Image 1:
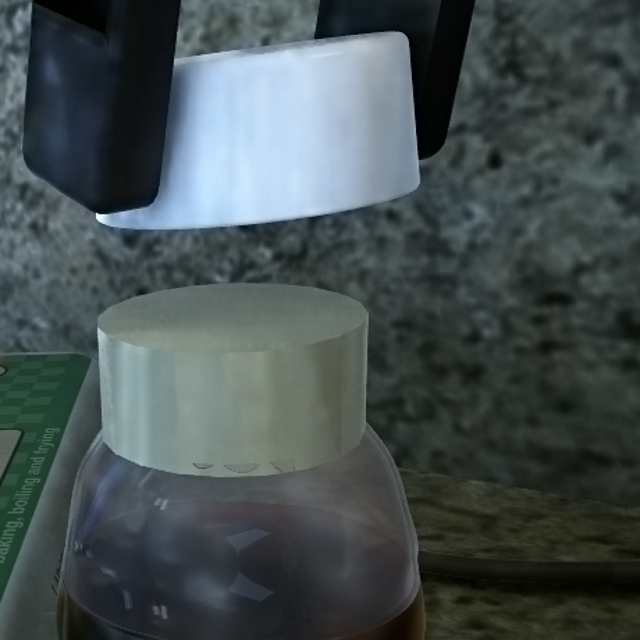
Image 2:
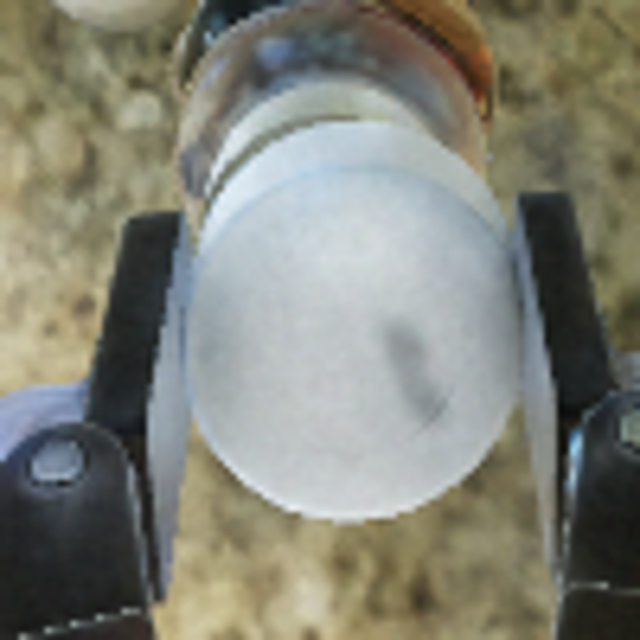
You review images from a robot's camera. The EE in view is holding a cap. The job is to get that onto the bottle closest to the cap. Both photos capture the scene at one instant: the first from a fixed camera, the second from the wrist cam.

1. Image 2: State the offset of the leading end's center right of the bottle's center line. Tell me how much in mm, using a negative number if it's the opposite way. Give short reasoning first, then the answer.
Leading end at (356, 287), bottle at (325, 245)
Gap along the axis ≈ 14.6 mm
Pushed straight on, it lands at (356, 244)
Its miss has a component of 30.3 px right
Scale that way ≈ 7.4 px/mm
Offset = 30.3 / 7.4 = 4.1 mm
So: +4.1
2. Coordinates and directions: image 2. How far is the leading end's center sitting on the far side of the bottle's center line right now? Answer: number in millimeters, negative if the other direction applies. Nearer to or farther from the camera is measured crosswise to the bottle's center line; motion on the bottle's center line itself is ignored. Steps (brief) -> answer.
Image 2: leading end at (356, 287), bottle at (325, 245)
Image 1: leading end at (252, 201), bottle at (228, 314)
Let g be the gap along the axis, d the offset away from image 2's camera, and s the offset to the right in image 2
s ≈ 4.1 mm
In image 2 it looks 4.7 mm out along the axis: 0.35 g + 0.94 d - 0.03 s = 4.7
In image 1 it looks 14.7 mm out along the axis: 0.96 g - 0.22 d + 0.14 s = 14.7
Solving: g = 14.6 mm, d = -0.3 mm
So: -0.3
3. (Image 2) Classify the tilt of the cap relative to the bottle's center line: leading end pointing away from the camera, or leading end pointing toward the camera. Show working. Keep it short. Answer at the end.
If it were straight, the cap would be seen about 22° from end-on
It's seen about 17° from end-on
Its rear end leans 22 - 17 = 5° toward the camera, so its leading end points away from the camera
So: Away
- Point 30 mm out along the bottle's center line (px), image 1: (225, 84)
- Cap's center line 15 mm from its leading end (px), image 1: (245, 84)
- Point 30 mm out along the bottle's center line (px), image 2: (320, 342)
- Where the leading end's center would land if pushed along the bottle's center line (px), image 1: (253, 309)
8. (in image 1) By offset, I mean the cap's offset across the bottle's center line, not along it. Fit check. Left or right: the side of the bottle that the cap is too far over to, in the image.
Right
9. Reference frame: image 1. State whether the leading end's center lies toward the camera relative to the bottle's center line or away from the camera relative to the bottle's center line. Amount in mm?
Away, 2.4 mm
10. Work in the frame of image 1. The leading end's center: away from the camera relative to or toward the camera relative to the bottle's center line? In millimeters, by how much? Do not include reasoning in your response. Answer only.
Away, 2.4 mm
